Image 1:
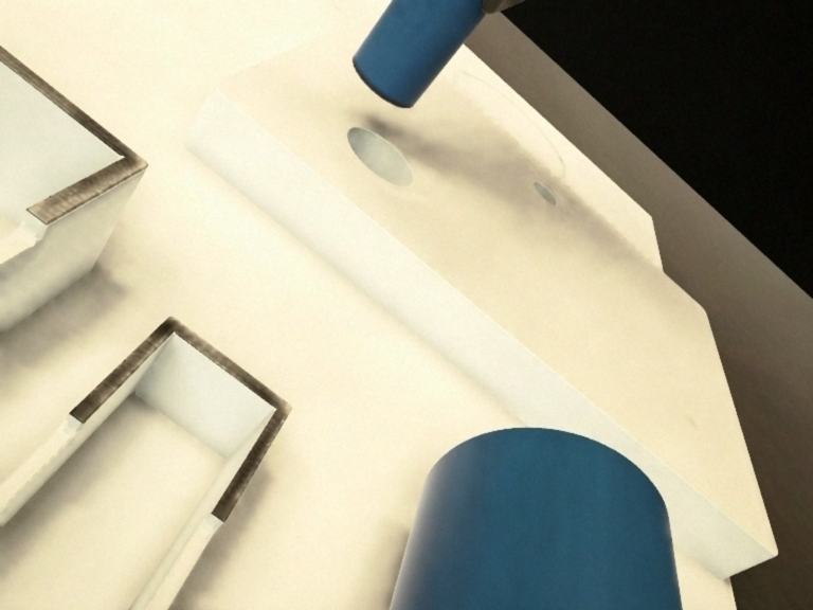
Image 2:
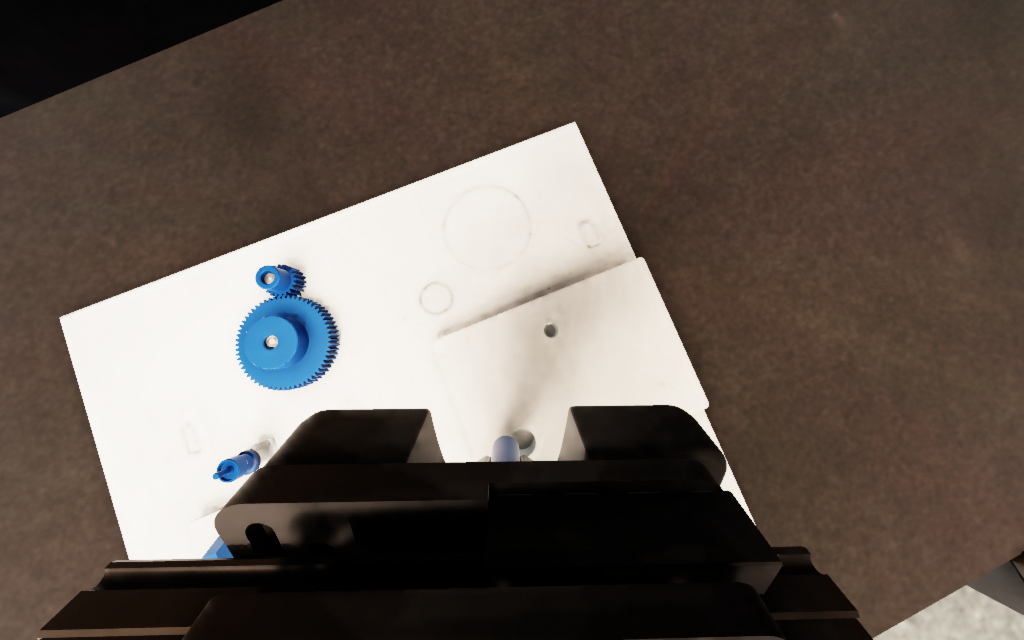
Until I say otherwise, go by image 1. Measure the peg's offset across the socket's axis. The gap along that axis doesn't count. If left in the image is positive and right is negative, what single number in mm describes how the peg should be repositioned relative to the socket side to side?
-9.1 mm

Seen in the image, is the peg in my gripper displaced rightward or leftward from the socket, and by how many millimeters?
Leftward, 9.1 mm

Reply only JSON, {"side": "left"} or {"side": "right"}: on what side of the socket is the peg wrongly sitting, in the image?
{"side": "left"}

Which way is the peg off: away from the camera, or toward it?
away

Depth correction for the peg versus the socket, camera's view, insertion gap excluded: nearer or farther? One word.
nearer
